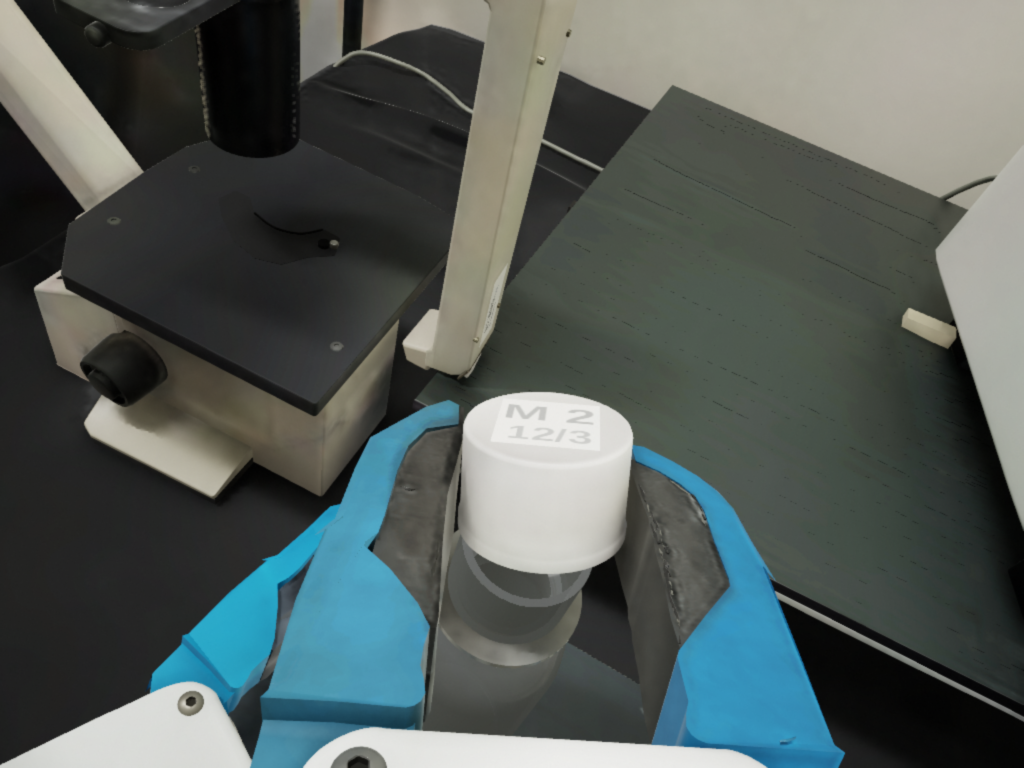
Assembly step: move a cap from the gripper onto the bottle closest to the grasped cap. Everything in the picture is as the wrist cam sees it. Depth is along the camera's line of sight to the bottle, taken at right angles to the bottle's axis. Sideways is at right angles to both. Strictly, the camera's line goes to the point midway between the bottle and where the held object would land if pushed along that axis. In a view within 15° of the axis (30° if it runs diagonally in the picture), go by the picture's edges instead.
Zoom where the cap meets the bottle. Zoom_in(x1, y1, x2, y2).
zoom_in(440, 320, 750, 630)
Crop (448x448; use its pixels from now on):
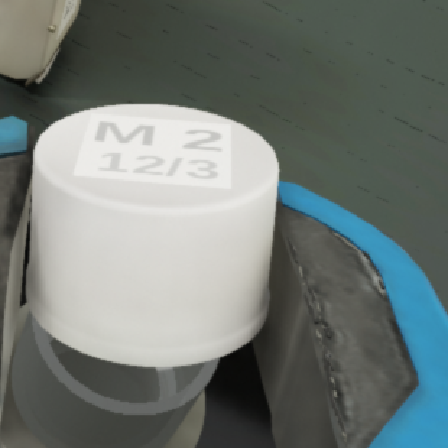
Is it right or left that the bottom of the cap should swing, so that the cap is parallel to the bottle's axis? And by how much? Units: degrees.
Left, 19°
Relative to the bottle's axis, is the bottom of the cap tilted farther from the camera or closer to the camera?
Closer
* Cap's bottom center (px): (146, 291)
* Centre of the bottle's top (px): (128, 321)
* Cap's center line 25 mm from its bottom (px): (155, 160)
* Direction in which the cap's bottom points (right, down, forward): [-0.04, 0.92, 0.38]
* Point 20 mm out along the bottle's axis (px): (156, 263)
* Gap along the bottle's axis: 11.2 mm
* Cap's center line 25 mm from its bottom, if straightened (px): (187, 210)
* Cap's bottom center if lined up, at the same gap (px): (143, 290)
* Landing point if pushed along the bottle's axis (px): (131, 322)
